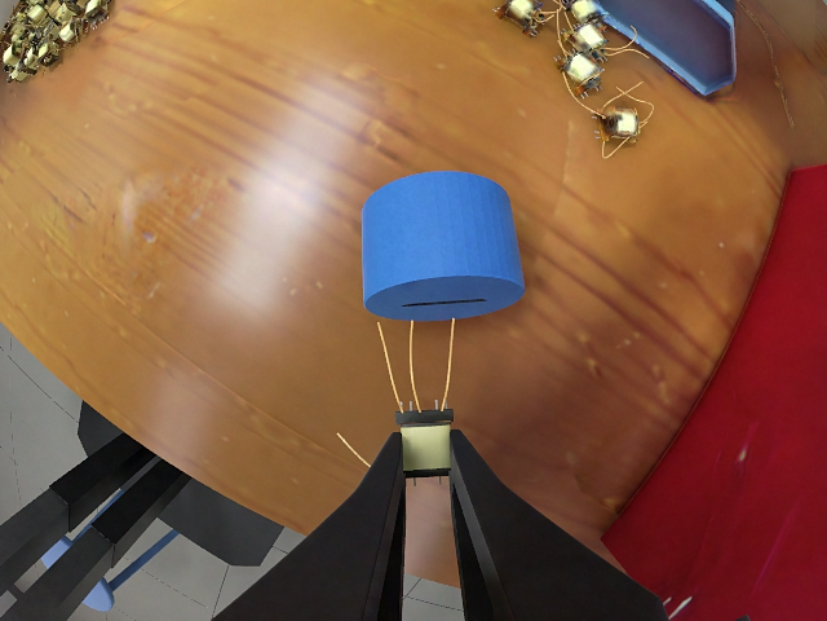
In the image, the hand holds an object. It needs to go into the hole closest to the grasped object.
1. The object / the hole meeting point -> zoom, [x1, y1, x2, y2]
[260, 230, 550, 520]
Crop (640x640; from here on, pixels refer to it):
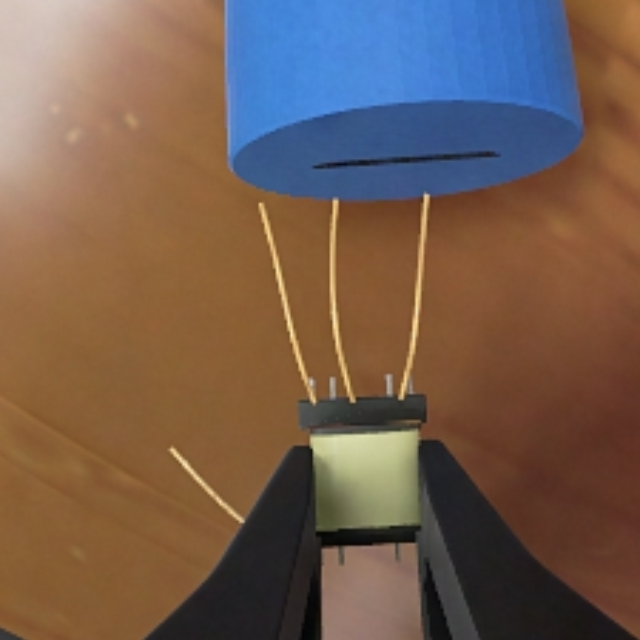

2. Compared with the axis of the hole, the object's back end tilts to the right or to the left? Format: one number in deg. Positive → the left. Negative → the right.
+1

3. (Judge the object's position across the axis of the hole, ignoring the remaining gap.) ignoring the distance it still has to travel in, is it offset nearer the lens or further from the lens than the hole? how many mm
nearer the lens, 9.5 mm

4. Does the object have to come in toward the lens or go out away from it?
out

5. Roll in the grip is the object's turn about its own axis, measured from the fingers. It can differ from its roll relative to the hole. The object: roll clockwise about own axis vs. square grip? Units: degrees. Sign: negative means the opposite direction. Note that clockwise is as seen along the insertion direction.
+1

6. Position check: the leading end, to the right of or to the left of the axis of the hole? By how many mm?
left, 9.1 mm

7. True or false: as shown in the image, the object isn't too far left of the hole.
False
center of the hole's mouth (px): (407, 159)
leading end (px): (343, 198)
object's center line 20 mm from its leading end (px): (352, 350)
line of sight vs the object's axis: 78 degrees
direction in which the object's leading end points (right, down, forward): [-0.05, -0.97, 0.24]
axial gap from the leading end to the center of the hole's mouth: 7.1 mm
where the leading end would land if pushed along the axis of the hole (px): (340, 146)
